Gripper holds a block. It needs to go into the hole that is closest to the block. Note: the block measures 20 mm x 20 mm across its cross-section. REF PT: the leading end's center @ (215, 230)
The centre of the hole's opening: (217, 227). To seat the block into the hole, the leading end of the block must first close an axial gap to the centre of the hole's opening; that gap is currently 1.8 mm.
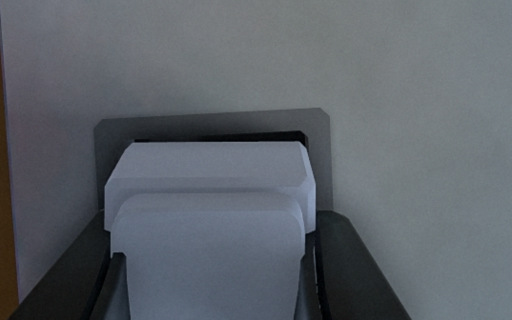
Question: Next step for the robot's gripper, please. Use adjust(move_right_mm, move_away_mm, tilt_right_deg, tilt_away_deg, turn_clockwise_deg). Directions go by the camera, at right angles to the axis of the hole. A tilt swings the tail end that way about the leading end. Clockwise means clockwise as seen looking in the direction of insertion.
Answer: adjust(0.2, 0.3, 0, 5, -3)
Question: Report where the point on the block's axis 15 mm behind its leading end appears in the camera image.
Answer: (210, 280)
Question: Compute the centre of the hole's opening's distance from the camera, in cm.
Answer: 11.3 cm
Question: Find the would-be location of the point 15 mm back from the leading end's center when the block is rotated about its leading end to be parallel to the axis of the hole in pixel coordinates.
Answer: (207, 293)
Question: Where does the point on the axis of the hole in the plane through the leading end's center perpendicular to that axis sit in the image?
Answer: (216, 233)
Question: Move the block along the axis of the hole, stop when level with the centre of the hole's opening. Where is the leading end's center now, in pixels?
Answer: (216, 224)
